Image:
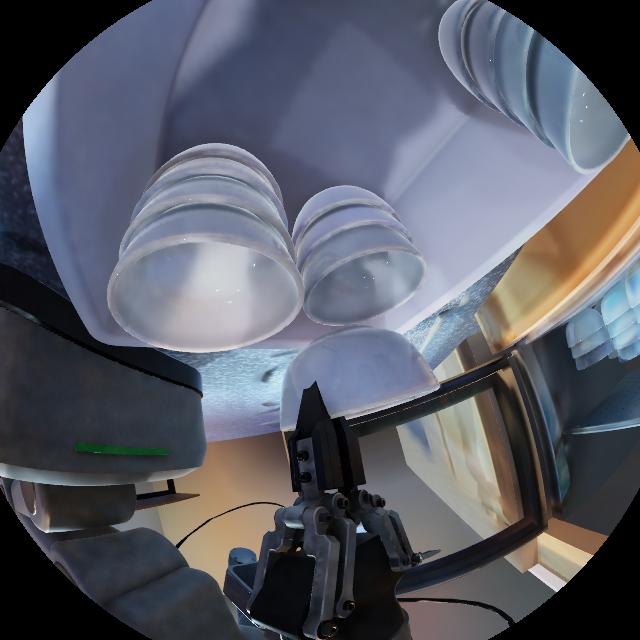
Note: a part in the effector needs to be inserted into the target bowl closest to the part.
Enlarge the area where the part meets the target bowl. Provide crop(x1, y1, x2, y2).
crop(90, 230, 470, 610)
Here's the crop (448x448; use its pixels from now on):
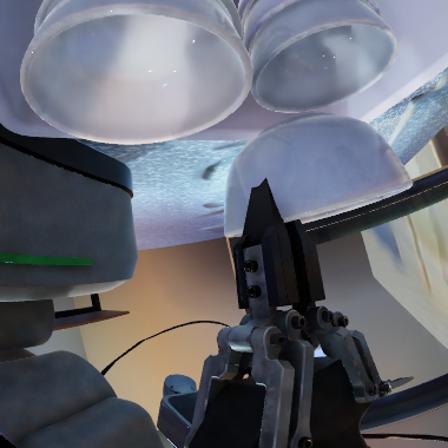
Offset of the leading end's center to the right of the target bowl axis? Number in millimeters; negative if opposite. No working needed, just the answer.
-32
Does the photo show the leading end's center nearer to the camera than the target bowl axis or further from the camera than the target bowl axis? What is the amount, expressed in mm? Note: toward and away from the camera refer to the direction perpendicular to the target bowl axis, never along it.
12 mm nearer
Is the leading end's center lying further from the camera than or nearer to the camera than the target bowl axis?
nearer
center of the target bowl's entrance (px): (328, 75)
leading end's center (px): (297, 132)
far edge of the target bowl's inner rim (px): (333, 103)
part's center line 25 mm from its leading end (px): (308, 169)
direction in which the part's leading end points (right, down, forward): [-0.22, -0.88, 0.42]
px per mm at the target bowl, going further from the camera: 0.7
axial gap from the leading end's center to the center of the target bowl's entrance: 38 mm
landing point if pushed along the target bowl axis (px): (282, 82)
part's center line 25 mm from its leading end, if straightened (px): (308, 169)
